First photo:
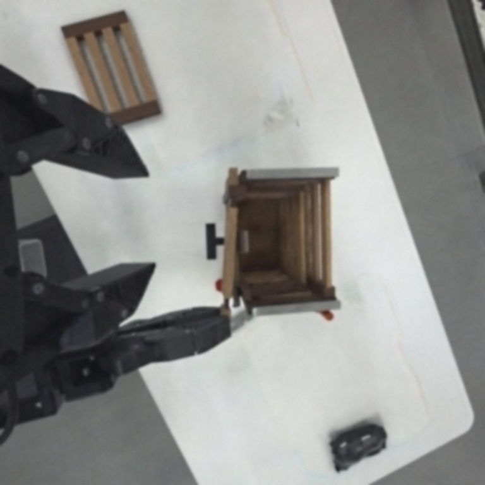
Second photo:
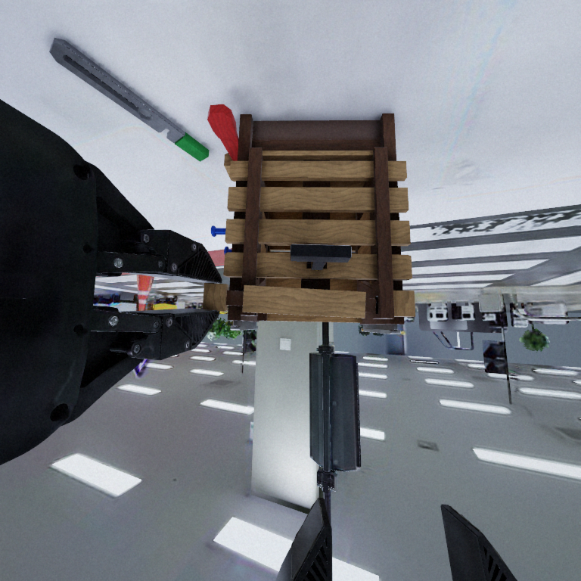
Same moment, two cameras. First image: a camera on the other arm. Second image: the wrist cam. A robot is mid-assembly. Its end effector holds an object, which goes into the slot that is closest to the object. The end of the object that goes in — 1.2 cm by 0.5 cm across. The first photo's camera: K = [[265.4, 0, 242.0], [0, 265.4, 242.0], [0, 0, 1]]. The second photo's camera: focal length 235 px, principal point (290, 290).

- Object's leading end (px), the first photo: (232, 198)
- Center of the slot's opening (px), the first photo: (234, 196)
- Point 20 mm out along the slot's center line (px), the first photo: (235, 214)
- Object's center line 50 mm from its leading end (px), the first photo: (229, 243)
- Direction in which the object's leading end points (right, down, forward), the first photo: [0.06, -0.99, -0.10]
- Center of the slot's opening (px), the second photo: (376, 304)
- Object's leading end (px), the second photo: (375, 305)
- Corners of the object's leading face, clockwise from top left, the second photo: (374, 298), (376, 298), (376, 312), (373, 311)
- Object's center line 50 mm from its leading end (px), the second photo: (317, 302)
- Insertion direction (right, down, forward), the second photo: [1.00, 0.02, -0.03]
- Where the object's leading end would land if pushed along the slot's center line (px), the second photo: (377, 305)
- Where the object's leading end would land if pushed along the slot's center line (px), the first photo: (232, 196)
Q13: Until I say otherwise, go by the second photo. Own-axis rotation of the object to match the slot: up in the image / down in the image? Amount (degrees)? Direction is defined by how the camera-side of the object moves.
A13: Up, 6.2°
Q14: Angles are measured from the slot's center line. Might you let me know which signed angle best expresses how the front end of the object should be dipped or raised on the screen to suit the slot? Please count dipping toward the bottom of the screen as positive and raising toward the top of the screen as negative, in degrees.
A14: -1.7°
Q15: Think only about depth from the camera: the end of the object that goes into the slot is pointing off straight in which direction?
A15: Away from the camera
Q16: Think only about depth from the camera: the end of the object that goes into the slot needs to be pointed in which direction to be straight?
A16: Toward the camera
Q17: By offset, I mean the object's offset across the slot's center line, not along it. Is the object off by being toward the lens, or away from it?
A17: Toward the lens, 3 mm.
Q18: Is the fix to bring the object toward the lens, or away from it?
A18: Away from the lens, 3 mm.
